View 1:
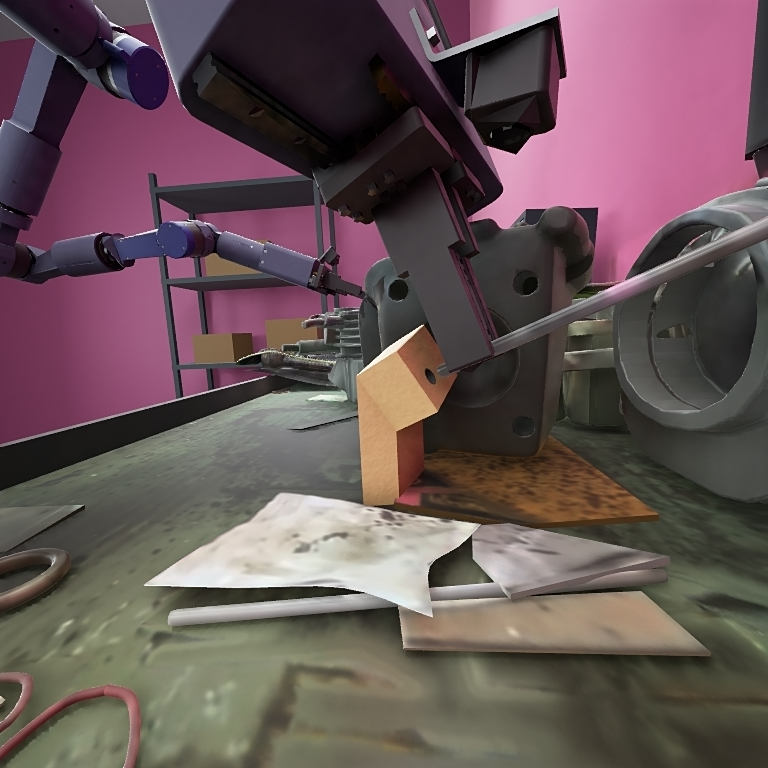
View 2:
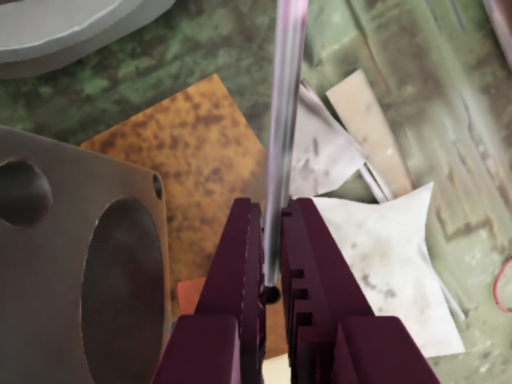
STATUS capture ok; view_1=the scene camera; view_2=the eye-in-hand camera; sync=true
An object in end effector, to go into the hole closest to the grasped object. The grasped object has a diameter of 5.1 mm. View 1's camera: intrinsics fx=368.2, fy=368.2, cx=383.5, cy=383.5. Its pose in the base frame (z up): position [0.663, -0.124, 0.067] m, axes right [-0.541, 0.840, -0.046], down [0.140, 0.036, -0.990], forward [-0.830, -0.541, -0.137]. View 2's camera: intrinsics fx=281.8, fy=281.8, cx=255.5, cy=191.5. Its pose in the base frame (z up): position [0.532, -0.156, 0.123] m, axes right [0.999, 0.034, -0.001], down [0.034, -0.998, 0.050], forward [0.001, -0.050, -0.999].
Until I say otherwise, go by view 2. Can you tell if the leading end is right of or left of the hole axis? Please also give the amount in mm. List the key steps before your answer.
Leading end at (270, 280), hole at (268, 293)
Gap along the axis ≈ 4.5 mm
Pushed straight in, it lands at (269, 292)
Its miss has a component of 0.9 px right
Scale that way ≈ 3.81 px/mm
Offset = 0.9 / 3.81 = 0.2 mm
Answer: Right, 0.2 mm

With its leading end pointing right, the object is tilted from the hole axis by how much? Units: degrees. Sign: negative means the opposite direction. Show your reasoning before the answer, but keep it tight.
Leading end at (270, 280)
50 mm back along its center line: (287, 66)
If it were straight, that would be at (286, 68)
The difference has a component of 0.7 px right
At about 5.8 px/mm, that's 0.7 / 5.8 = 0.1 mm
Its tail end leans asin(0.1 / 50) = 0° that way
Answer: 0

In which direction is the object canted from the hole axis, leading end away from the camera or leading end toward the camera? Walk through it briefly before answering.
Leading end at (270, 280)
50 mm back along its center line: (287, 66)
If it were straight, that would be at (286, 68)
The difference has a component of 2.4 px away from the camera
At about 0.66 px/mm, that's 2.4 / 0.66 = 3.6 mm
Its tail end leans asin(3.6 / 50) = 4° that way, so its leading end points toward the camera
Answer: Toward
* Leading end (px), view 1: (440, 372)
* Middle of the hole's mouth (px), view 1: (430, 376)
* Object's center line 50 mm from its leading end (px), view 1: (580, 310)
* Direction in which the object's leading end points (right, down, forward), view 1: [-0.75, 0.35, 0.56]
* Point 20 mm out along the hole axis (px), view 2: (272, 233)
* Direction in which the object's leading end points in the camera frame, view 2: [-0.04, 0.90, 0.43]
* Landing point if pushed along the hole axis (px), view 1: (430, 377)

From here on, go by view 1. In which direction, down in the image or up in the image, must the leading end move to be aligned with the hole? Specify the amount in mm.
Up, 0.4 mm
